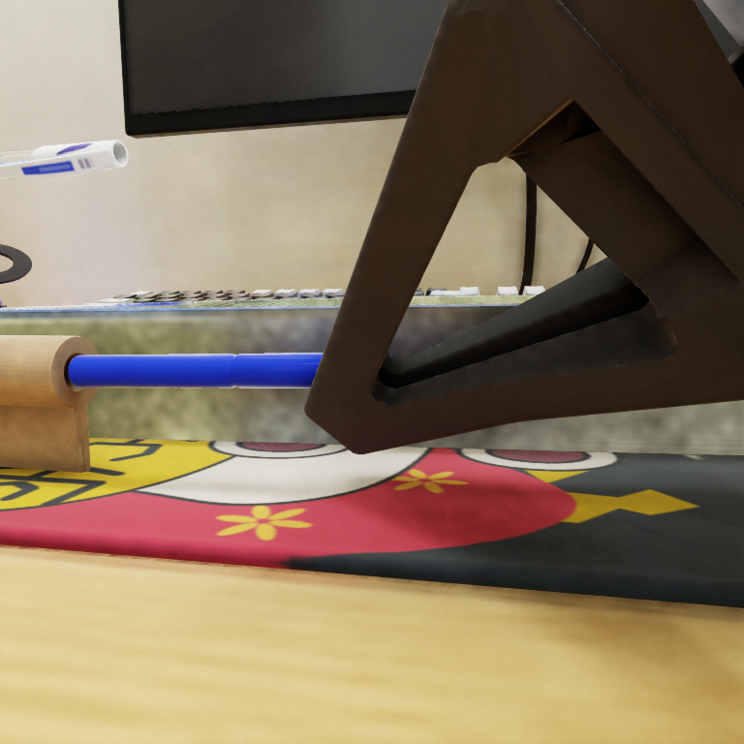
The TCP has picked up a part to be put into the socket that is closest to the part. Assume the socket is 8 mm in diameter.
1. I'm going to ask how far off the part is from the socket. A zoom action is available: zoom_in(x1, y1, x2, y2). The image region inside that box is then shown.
zoom_in(0, 230, 230, 460)
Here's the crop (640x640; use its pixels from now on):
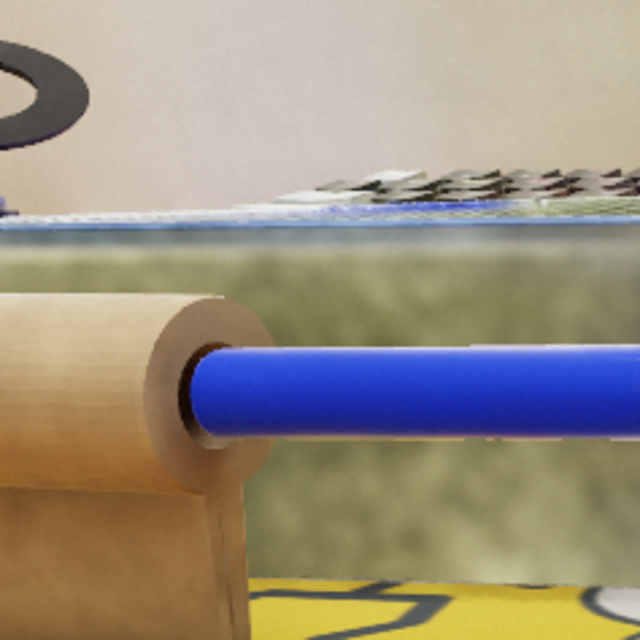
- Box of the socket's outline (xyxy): [177, 341, 254, 449]
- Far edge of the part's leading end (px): (244, 394)
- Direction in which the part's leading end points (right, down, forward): [-0.98, 0.00, 0.17]
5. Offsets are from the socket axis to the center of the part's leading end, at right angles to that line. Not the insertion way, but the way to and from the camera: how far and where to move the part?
2.8 mm farther from the camera
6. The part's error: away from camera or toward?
Toward the camera.
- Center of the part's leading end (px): (216, 394)
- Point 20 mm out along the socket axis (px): (452, 401)
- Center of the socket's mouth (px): (217, 395)
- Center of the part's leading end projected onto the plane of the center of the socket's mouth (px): (190, 393)
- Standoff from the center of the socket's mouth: 2.3 mm
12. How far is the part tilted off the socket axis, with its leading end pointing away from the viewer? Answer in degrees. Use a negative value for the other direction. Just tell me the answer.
-6
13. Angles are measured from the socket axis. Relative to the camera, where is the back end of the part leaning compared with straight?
Away from the camera
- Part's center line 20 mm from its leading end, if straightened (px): (458, 400)
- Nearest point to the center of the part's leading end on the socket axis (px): (243, 396)
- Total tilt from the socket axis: 6°
